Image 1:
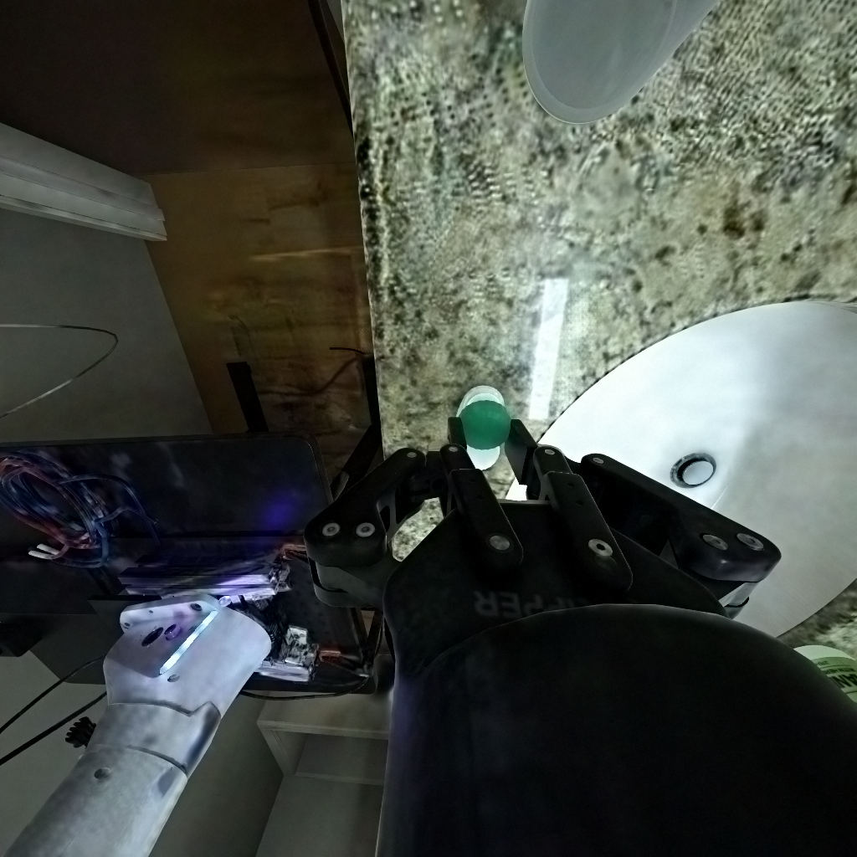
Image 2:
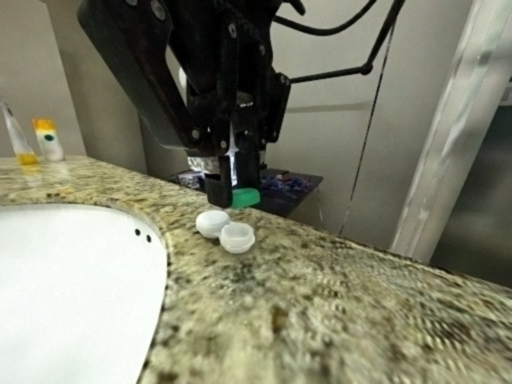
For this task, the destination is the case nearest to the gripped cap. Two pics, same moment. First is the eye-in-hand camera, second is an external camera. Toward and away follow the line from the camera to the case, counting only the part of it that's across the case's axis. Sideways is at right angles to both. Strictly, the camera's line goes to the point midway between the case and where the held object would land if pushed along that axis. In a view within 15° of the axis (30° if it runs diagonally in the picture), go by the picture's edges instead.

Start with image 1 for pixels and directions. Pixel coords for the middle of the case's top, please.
(483, 410)

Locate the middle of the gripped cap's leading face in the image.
(483, 422)

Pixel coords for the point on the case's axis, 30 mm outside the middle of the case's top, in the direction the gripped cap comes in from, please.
(489, 427)

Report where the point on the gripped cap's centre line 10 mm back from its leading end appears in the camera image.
(484, 432)

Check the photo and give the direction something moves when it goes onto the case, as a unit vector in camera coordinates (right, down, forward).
[0.07, -0.40, 0.92]

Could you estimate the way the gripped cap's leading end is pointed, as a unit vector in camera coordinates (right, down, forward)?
[0.08, -0.60, 0.79]

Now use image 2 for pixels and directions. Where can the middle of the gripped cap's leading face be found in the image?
(240, 203)

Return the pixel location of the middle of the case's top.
(237, 230)

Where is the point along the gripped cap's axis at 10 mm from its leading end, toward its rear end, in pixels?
(238, 191)

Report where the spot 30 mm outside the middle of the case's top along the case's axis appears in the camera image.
(237, 196)

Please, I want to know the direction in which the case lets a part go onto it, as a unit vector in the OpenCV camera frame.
[-0.04, 0.95, 0.31]

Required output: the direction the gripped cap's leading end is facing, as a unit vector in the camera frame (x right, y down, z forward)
[0.14, 0.98, 0.15]

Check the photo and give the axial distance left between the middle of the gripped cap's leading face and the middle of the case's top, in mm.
24

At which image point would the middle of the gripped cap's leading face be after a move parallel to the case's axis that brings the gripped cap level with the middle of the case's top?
(240, 229)

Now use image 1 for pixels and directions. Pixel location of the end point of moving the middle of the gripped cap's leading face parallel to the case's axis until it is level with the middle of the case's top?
(479, 409)

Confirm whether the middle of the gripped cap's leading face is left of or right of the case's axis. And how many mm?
2 mm left

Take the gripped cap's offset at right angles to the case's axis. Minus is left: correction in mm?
2 mm

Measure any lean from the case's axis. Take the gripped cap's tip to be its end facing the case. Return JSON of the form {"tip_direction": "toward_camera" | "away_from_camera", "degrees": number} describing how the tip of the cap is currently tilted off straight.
{"tip_direction": "toward_camera", "degrees": 13}

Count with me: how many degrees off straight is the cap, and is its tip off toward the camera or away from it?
13 degrees, toward the camera.

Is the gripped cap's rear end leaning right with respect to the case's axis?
No

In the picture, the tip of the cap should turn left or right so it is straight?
left

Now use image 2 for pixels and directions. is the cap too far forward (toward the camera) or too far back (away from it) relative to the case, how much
too far back, 2 mm

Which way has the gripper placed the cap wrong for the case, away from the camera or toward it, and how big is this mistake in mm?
Away from the camera, 2 mm.
